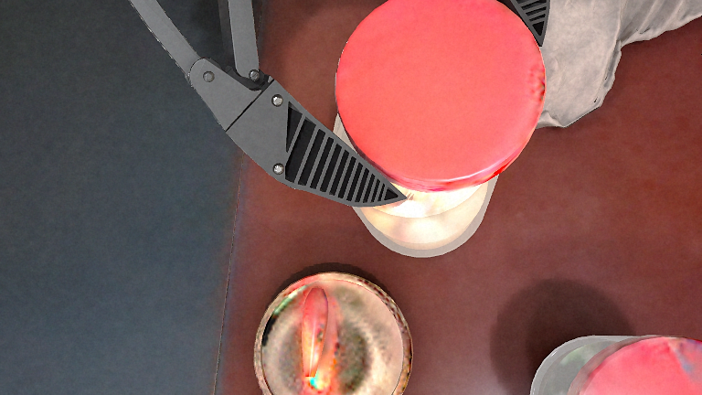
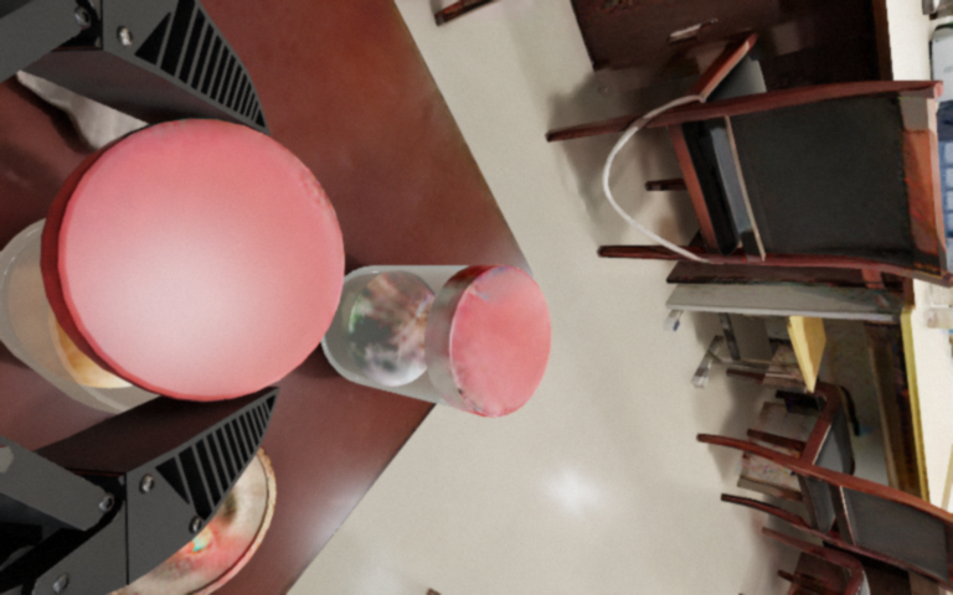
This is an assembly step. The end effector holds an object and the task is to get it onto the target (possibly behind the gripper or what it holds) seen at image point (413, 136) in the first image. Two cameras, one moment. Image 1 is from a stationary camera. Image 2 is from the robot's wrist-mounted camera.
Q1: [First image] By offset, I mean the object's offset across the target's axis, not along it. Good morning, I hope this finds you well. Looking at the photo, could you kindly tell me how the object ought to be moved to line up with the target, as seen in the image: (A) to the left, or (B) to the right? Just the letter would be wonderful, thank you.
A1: A

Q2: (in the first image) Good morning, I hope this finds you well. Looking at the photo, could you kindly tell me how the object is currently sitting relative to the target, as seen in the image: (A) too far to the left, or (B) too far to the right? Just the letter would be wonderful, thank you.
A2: B

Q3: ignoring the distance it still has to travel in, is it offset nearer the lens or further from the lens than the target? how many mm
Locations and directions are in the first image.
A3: further from the lens, 9.2 mm

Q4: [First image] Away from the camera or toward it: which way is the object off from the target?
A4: away
